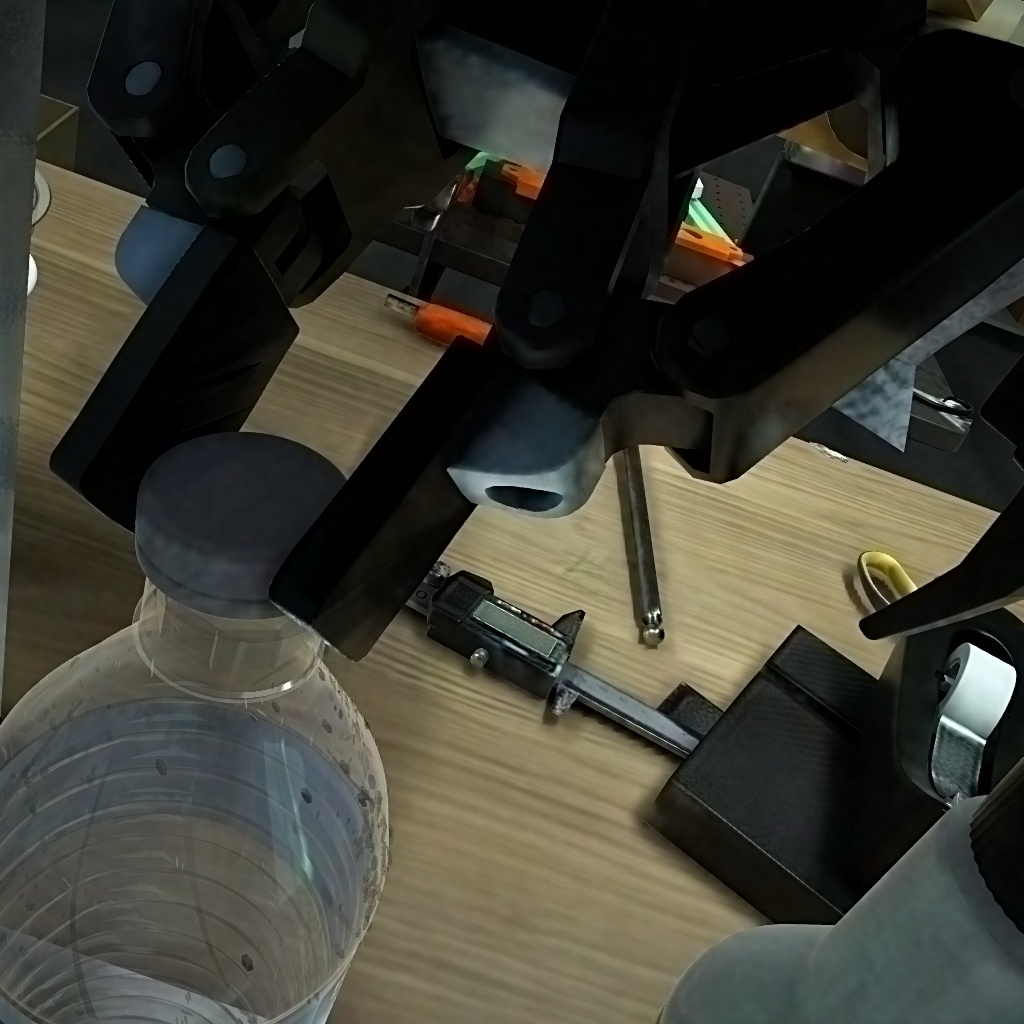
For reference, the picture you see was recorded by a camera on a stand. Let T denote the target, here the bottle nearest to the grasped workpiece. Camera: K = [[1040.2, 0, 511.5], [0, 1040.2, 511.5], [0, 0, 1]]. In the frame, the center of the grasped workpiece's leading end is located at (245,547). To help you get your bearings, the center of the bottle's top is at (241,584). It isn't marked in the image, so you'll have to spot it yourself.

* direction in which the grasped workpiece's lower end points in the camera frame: [-0.22, 0.76, 0.61]
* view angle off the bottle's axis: 48.7 degrees
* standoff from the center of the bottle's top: 7.5 mm
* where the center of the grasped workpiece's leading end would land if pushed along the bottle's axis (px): (235,590)
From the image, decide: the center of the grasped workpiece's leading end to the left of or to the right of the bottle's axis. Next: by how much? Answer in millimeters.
left, 0.6 mm
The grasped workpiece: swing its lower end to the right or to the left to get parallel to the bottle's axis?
left
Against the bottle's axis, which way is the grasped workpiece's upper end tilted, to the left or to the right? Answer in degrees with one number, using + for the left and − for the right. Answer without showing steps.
5.7
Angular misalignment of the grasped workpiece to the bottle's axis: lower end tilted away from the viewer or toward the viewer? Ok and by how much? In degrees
away, 3.1 degrees
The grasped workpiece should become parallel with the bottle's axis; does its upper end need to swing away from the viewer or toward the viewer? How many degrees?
away, 3.1 degrees
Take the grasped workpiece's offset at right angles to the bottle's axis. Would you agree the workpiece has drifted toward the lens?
Yes
